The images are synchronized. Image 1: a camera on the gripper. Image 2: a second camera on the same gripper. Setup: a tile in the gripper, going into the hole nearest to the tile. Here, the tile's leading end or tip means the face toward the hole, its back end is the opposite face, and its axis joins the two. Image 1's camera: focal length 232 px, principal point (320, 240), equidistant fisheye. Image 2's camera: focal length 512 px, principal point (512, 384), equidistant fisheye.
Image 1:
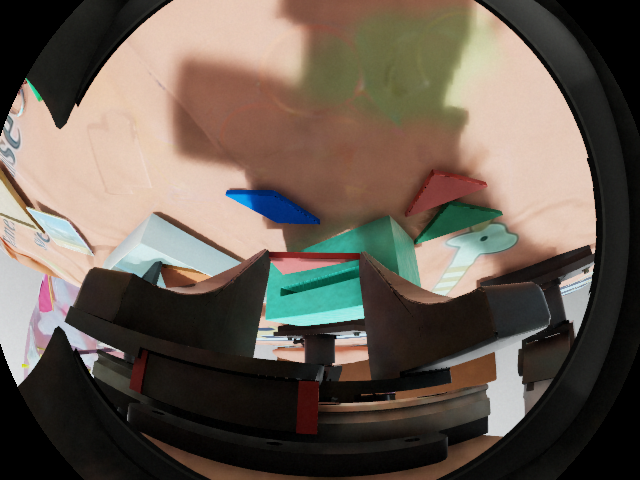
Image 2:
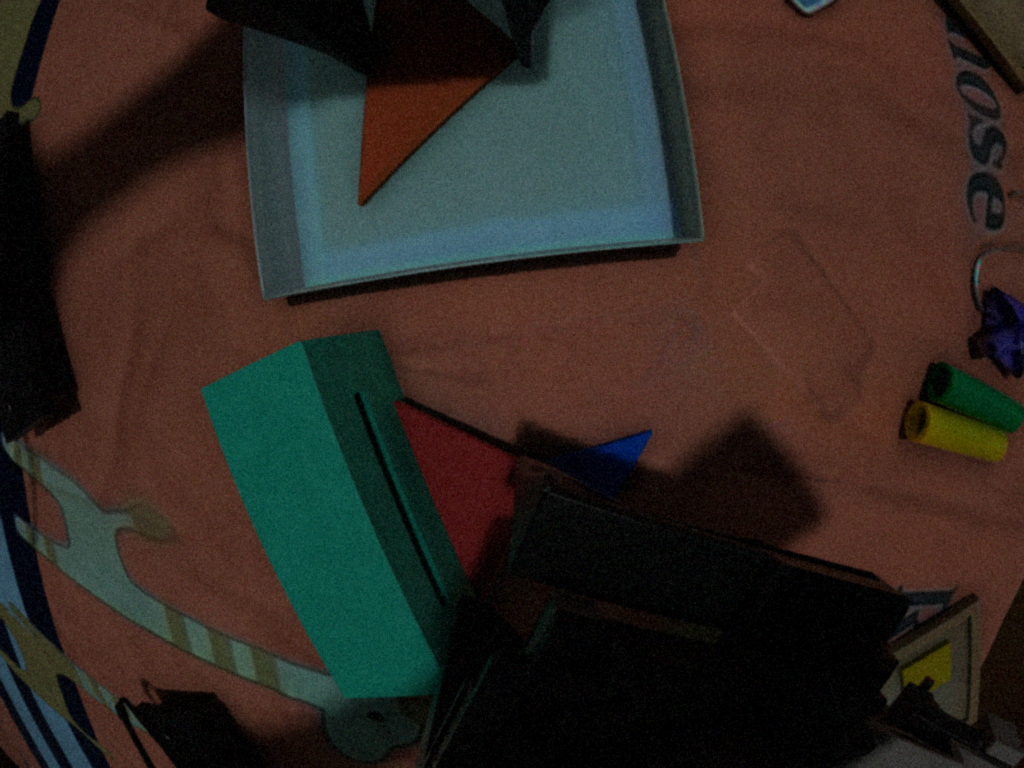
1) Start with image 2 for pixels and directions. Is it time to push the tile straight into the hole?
No. Swing the tile's back end 4° toward the bottom of the picture and 7° further from the camera, pivoting on its leading end. Roll it 7° anticlockwise, as seen from its back end. Move the tile 2.2 mm toward the top of the picture and 11.7 mm nearer to the camera. Then slide it straight in.
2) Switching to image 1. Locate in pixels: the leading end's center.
(315, 265)
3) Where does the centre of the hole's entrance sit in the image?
(317, 282)
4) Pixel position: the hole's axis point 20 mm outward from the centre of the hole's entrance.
(299, 276)
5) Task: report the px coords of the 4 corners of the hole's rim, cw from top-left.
(280, 287), (366, 263), (367, 275), (280, 296)
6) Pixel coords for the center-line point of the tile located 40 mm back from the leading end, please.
(271, 255)
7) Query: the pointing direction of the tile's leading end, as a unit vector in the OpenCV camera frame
[0.72, 0.24, 0.65]
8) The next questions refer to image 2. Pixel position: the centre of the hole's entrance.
(403, 507)
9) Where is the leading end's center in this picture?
(437, 505)
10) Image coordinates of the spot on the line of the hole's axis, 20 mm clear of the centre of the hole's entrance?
(452, 495)
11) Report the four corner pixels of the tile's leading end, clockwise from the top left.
(392, 402), (398, 401), (482, 600), (478, 604)
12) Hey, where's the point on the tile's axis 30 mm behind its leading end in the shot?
(506, 481)
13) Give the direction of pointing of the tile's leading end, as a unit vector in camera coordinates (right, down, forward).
[-0.87, 0.38, 0.32]
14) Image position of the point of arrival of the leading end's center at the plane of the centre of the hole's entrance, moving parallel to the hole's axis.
(419, 509)
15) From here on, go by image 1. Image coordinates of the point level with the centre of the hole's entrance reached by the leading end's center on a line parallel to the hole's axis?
(322, 268)
